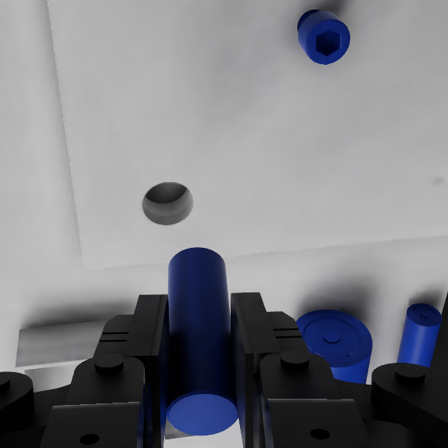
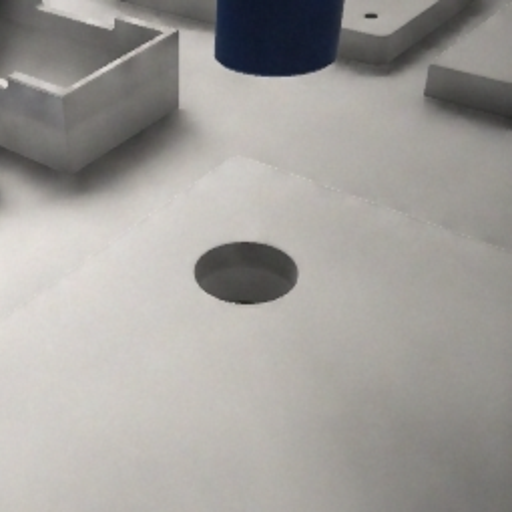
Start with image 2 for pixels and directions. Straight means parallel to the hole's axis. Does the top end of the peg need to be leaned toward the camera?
Yes
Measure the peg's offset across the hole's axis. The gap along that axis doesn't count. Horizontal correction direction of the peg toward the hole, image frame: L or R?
L
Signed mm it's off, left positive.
-2.3 mm
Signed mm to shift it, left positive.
2.3 mm
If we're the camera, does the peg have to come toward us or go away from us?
away from us
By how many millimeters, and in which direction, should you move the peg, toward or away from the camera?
6.0 mm away from the camera
